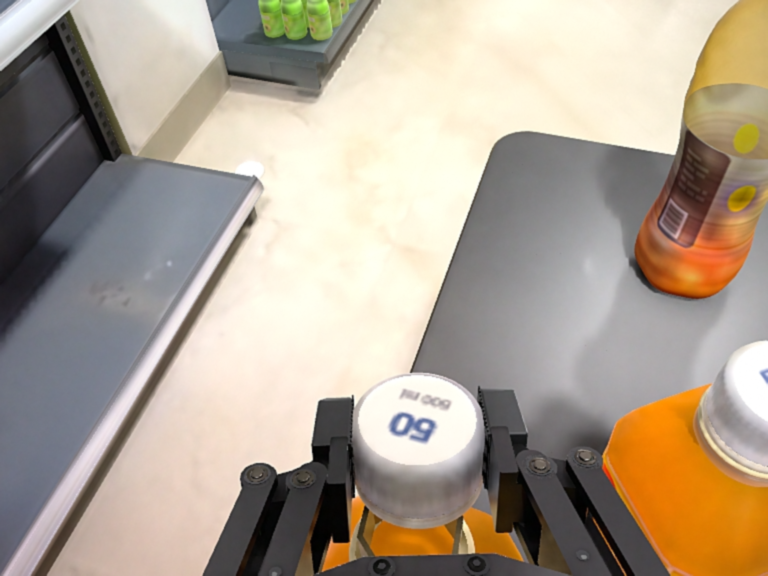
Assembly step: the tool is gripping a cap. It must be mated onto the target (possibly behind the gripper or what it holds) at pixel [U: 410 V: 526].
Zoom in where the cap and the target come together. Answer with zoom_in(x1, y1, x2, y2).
zoom_in(270, 306, 540, 576)
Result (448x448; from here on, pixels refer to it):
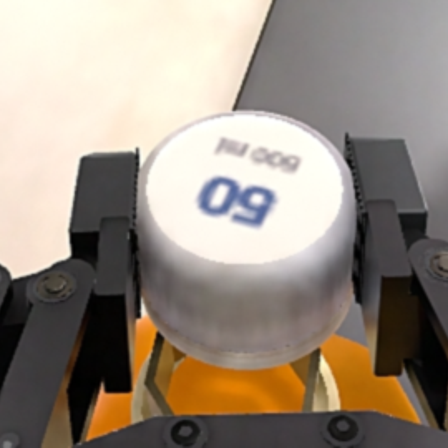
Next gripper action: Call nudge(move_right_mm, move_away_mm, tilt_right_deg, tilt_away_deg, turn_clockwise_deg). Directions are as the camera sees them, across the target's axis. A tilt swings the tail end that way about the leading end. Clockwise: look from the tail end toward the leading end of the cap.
nudge(-2.5, -12.2, 0, -13, 0)
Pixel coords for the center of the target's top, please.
x=233, y=366
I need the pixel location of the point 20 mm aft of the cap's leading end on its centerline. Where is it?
x=244, y=188
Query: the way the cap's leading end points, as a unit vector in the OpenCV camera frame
[0.04, 0.79, 0.61]
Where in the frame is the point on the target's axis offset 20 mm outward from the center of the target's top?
x=230, y=312
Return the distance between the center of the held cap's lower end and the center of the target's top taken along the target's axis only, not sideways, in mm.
4.1 mm
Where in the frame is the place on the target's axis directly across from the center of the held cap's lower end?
x=232, y=356
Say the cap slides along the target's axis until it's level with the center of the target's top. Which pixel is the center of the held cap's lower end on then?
x=246, y=287
